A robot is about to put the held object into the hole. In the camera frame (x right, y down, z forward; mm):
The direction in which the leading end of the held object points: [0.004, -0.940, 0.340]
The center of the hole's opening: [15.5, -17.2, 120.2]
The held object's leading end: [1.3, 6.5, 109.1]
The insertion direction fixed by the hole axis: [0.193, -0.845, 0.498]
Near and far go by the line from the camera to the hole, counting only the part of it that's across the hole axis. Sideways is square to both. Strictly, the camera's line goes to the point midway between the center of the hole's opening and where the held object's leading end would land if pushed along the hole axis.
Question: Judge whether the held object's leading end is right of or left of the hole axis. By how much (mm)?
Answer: 9 mm left
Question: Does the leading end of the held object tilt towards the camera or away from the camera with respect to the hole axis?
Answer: towards
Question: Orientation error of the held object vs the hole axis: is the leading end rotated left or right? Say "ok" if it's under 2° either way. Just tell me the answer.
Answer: left
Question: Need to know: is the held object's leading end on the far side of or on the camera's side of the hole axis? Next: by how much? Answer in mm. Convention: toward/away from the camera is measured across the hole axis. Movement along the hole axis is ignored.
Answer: 3 mm to the far side
